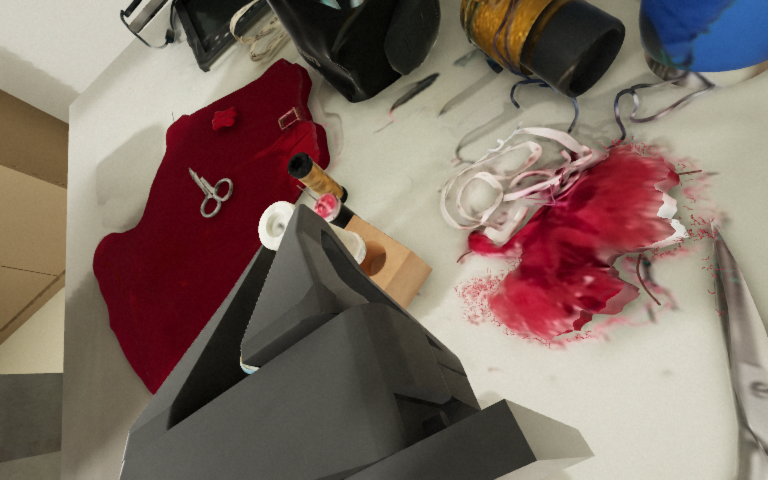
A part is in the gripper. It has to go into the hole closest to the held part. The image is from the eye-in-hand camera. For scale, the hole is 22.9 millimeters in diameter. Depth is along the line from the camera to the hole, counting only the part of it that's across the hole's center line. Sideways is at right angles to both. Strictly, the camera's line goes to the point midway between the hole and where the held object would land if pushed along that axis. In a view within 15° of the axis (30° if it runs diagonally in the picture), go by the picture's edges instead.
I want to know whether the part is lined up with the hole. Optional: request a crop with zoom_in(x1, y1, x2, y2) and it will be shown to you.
zoom_in(260, 130, 430, 300)
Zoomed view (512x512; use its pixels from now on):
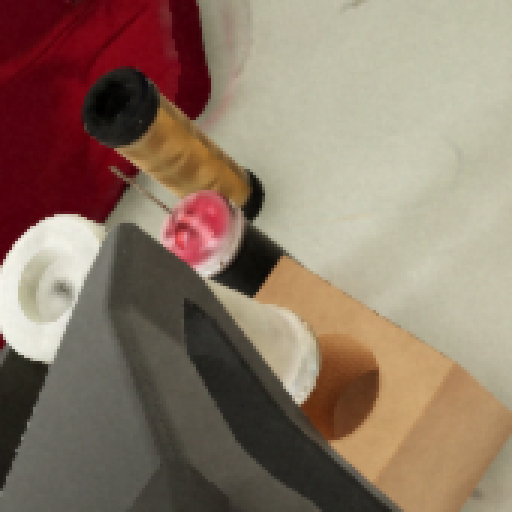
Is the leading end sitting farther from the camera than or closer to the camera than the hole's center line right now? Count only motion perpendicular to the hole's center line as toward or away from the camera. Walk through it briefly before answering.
Leading end at (275, 363), hole at (328, 386)
Gap along the axis ≈ 23.3 mm
Pushed straight in, it lands at (332, 397)
Its miss has a component of 8.7 px closer to the camera
Scale that way ≈ 4.25 px/mm
Offset = 8.7 / 4.25 = 2.0 mm
So: Closer
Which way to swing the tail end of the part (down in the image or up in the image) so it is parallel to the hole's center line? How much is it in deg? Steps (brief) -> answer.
Leading end at (275, 363)
50 mm back along its center line: (85, 297)
If it were straight, that would be at (94, 255)
The difference has a component of 39.9 px down in the image
At about 7.45 px/mm, that's 39.9 / 7.45 = 5.4 mm
Its tail end leans asin(5.4 / 50) = 6° that way, so its leading end points up in the image
So: 6° up
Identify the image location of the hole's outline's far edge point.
(288, 362)
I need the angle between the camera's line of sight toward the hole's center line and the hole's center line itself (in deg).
31
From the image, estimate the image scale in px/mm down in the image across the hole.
5.0
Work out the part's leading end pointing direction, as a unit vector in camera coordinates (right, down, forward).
[0.42, 0.21, 0.88]
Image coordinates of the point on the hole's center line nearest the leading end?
(271, 351)
